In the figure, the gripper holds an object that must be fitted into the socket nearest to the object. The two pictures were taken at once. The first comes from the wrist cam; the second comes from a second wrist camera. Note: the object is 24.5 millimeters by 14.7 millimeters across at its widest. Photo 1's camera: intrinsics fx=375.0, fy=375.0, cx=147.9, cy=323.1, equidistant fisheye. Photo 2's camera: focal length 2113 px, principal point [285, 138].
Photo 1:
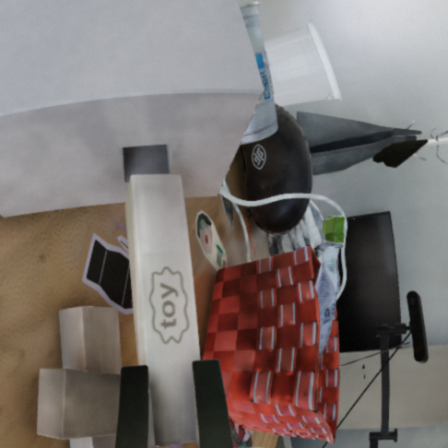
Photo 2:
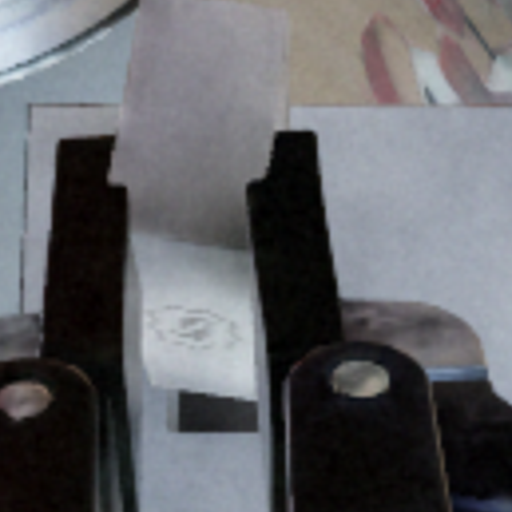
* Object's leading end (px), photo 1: [150, 189]
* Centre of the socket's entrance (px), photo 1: [146, 164]
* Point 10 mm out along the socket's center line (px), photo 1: [149, 194]
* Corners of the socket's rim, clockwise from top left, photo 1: [118, 148], [173, 143], [170, 179], [125, 182]
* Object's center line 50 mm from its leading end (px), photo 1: [165, 351]
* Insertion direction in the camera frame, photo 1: [-0.08, -1.00, 0.03]
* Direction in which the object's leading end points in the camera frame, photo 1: [-0.09, -1.00, 0.03]
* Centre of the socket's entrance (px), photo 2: [226, 336]
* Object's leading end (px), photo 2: [220, 300]
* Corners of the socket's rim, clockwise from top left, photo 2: [169, 243], [285, 243], [284, 432], [165, 432]
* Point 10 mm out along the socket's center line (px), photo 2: [224, 319]
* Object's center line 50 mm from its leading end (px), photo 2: [206, 190]
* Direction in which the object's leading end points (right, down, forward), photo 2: [0.00, 0.31, 0.95]
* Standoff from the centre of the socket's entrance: 7.2 mm
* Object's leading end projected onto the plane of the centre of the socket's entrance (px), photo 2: [222, 313]
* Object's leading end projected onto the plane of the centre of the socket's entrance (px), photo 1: [148, 168]
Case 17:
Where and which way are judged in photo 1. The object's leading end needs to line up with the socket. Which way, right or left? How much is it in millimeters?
Left, 0.5 mm
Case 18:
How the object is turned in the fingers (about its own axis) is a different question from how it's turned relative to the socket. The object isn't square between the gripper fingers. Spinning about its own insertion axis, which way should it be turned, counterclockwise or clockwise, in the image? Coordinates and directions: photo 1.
counterclockwise
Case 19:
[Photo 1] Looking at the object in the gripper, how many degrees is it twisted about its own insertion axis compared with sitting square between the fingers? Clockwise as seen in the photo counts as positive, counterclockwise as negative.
11°
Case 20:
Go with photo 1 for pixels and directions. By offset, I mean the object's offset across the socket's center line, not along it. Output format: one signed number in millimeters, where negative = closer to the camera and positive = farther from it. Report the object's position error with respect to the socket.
3.1
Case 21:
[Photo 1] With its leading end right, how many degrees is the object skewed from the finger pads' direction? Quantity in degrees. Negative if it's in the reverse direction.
-1
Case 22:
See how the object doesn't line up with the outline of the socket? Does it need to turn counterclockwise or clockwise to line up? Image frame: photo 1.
counterclockwise
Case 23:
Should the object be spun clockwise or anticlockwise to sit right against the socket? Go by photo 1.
anticlockwise
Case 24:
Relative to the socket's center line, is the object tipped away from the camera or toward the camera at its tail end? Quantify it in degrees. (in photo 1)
0°
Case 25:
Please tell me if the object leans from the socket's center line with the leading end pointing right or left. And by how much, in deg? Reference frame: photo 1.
0°
